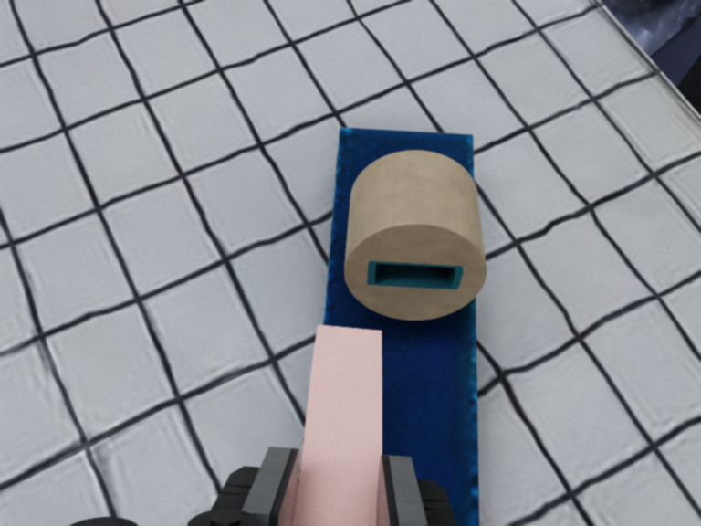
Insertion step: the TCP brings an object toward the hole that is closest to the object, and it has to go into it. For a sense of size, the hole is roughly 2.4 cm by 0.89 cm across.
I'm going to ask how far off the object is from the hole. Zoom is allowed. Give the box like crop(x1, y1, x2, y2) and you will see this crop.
crop(200, 166, 560, 526)
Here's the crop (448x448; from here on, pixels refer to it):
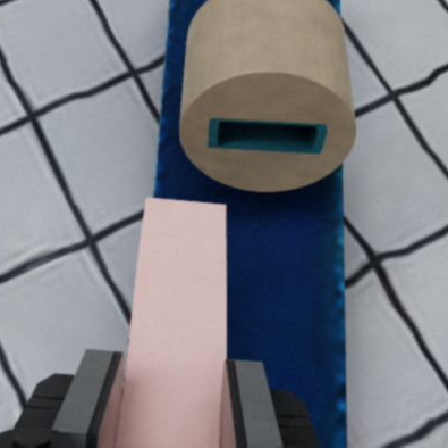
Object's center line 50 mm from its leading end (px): (171, 400)
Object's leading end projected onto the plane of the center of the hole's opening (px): (190, 148)
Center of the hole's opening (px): (266, 136)
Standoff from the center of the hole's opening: 18 mm

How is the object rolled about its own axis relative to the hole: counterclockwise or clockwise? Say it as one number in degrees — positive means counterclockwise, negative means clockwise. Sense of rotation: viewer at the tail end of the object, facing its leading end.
-1
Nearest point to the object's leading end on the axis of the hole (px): (267, 193)
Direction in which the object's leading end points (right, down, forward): [0.05, -0.66, 0.75]

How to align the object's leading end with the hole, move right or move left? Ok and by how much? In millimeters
Right, 19 mm

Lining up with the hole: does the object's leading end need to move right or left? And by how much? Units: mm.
Right, 19 mm

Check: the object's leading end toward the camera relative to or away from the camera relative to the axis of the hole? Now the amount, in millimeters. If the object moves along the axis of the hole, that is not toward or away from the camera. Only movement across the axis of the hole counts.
Away, 5 mm

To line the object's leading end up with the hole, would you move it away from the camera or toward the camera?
Toward
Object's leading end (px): (186, 205)

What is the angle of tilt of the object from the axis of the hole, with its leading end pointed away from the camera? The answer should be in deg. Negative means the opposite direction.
4

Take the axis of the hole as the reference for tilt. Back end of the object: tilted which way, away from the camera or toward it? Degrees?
Toward the camera, 4°
